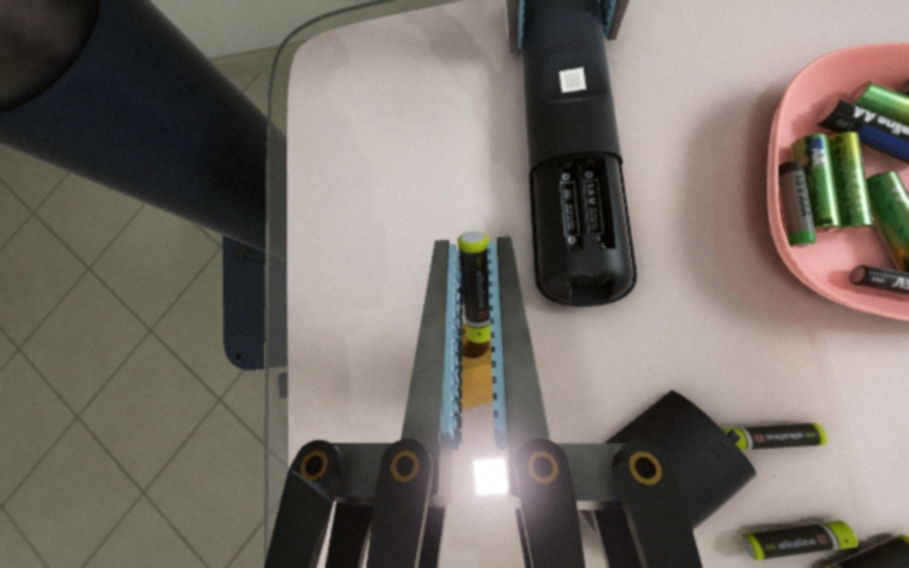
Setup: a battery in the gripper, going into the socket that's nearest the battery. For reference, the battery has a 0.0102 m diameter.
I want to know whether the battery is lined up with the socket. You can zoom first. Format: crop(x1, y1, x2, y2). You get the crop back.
crop(410, 230, 560, 380)
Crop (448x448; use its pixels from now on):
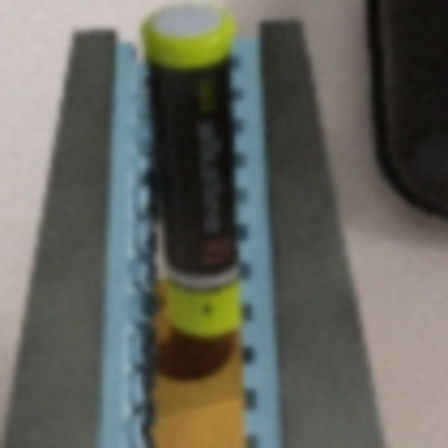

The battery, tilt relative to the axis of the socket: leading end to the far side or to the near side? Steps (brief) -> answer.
If it were straight, the battery would be seen about 38° from end-on
It's seen about 48° from end-on
Its back end leans 48 - 38 = 10° to the far side, so its leading end points to the near side
Answer: Near side

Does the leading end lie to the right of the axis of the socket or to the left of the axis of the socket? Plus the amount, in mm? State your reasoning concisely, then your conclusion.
Leading end at x=207, y=318, socket at x=186, y=340
Gap along the axis ≈ 4.6 mm
Pushed straight in, it lands at x=209, y=339
Its miss has a component of 22.5 px right
Scale that way ≈ 7.42 px/mm
Offset = 22.5 / 7.42 = 3.0 mm
Answer: Right, 3.0 mm
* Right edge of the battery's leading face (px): x=245, y=315
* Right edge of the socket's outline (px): x=236, y=336
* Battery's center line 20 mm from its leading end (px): x=199, y=197
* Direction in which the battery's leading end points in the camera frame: [0.09, 0.83, 0.56]
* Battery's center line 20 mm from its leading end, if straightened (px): x=200, y=215
